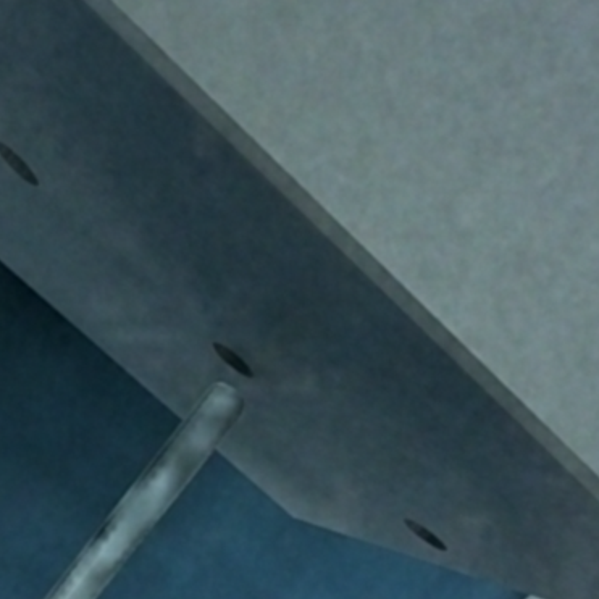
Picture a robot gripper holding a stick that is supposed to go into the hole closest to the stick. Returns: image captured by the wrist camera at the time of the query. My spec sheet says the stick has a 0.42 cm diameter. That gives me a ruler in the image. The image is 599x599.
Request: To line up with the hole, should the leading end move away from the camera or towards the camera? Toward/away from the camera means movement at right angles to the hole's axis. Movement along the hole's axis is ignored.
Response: away
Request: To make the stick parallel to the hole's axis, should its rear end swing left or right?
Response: left
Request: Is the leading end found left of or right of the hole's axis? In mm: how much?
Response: right, 2.0 mm
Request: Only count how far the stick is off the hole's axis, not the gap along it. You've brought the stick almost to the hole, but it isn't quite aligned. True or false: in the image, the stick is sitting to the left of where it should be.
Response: False
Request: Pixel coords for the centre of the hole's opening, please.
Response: (233, 360)
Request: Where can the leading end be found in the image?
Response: (233, 390)
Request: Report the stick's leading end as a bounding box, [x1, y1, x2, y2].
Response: [216, 377, 250, 404]
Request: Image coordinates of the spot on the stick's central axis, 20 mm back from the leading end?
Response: (109, 548)
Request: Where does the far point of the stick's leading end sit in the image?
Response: (230, 393)
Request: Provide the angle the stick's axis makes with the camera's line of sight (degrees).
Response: 79.1°
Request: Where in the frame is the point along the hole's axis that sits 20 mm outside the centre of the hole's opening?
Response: (107, 511)
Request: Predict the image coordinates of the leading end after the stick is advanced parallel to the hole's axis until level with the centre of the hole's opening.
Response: (252, 368)
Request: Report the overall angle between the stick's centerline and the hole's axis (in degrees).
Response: 2.1°
